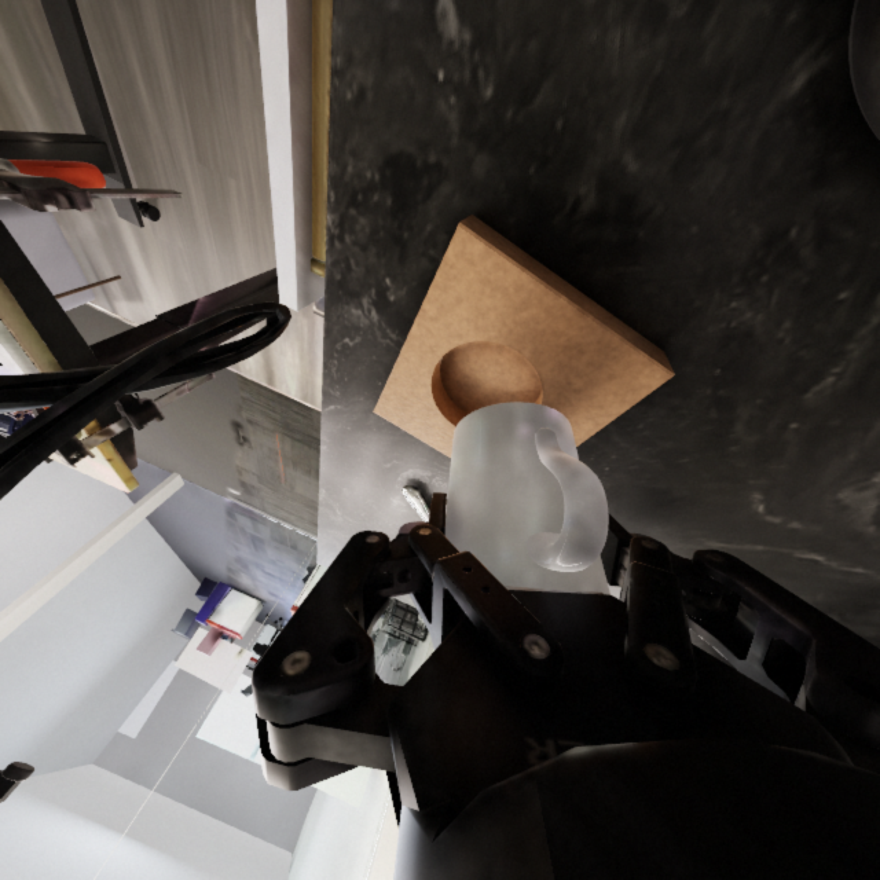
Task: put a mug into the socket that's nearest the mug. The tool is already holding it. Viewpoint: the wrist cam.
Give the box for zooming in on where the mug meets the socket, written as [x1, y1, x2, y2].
[290, 260, 710, 680]
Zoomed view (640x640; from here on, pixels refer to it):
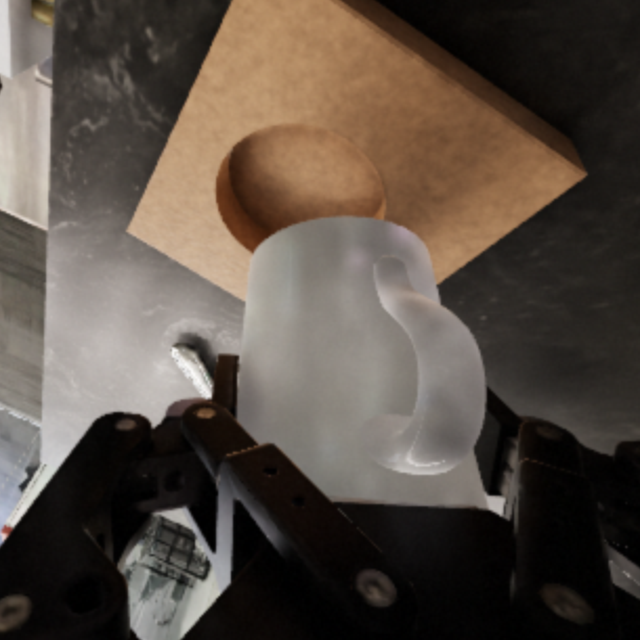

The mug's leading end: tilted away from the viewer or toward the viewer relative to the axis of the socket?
toward

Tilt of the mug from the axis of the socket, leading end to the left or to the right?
left

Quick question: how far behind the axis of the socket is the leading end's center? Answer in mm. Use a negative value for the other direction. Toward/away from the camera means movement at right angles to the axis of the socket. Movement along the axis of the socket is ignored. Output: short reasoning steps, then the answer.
Leading end at (335, 264), socket at (295, 205)
Gap along the axis ≈ 27.7 mm
Pushed straight in, it lands at (344, 221)
Its miss has a component of 4.4 px away from the viewer
Scale that way ≈ 2.0 px/mm
Offset = 4.4 / 2.0 = 2.2 mm
Final answer: +2.2

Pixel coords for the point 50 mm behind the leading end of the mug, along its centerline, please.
(343, 398)

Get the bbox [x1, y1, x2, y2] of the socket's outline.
[215, 124, 385, 269]

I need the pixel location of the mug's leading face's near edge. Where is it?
(363, 214)

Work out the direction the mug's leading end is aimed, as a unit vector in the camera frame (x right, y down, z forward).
[0.06, -0.87, 0.48]

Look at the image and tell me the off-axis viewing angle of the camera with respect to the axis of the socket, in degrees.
35°

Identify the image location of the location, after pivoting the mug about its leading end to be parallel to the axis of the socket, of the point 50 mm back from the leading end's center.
(314, 370)

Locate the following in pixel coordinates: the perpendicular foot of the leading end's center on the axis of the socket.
(281, 245)
